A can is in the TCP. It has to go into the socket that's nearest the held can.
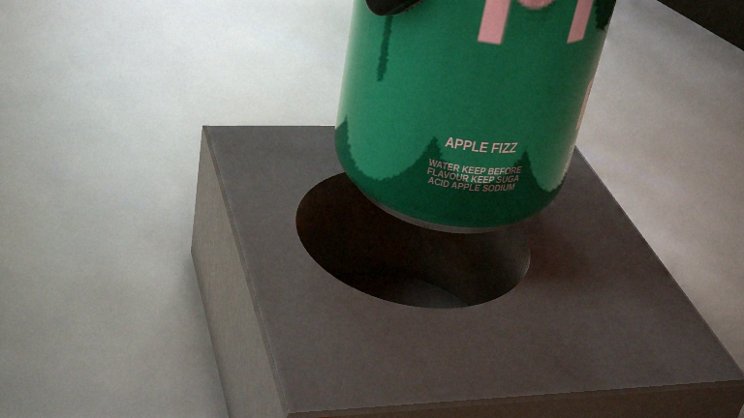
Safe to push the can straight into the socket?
No. Shift the can 4.3 mm left and 12.9 mm towards the camera. Then slide it straight in.
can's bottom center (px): [444, 177]
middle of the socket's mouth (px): [413, 232]
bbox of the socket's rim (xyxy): [296, 167, 529, 308]
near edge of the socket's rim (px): [396, 303]
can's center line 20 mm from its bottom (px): [459, 108]
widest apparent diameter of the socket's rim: 238 px
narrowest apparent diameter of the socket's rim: 134 px
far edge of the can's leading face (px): [454, 128]
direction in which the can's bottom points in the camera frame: [-0.14, 0.80, 0.58]
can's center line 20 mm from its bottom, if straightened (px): [460, 107]
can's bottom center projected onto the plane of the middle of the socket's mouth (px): [437, 208]
